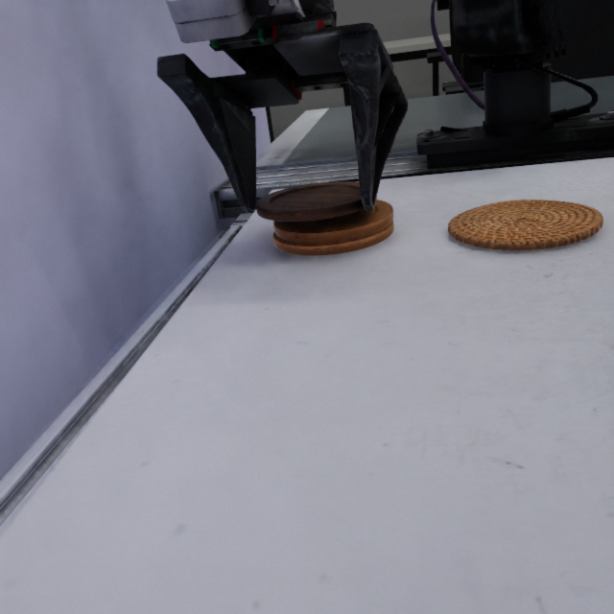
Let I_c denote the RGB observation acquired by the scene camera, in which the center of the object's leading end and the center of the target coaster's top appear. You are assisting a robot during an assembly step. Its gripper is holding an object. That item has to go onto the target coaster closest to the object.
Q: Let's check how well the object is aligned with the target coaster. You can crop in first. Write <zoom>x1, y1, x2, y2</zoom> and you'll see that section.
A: <zoom>130, 80, 420, 370</zoom>
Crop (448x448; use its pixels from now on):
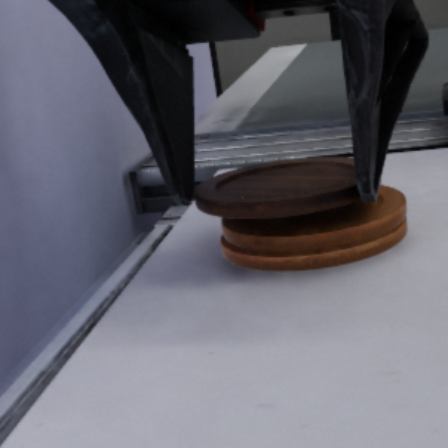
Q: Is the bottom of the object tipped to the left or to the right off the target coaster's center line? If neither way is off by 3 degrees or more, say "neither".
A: neither
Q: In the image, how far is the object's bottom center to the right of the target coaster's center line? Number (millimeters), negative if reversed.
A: -11
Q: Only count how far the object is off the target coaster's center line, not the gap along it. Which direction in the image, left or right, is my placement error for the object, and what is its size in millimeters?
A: Left, 11 mm
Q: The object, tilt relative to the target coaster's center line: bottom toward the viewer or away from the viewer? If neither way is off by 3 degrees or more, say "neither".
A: neither
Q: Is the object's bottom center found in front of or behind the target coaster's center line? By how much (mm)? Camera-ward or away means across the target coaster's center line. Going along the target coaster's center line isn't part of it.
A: Unclear from this view: probably between 5 mm in front and 6 mm behind. A closer look or another angle would help.
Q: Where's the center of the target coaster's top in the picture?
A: [312, 207]
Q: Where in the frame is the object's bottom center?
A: [288, 193]
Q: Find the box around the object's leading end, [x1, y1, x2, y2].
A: [195, 170, 380, 219]
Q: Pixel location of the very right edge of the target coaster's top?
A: [406, 195]
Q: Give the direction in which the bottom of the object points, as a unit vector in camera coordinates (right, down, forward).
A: [0.12, 0.92, 0.37]
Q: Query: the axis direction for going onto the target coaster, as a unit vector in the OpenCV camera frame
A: [0.13, 0.91, 0.39]
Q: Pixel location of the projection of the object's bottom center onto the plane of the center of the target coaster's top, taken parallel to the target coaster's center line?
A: [290, 208]
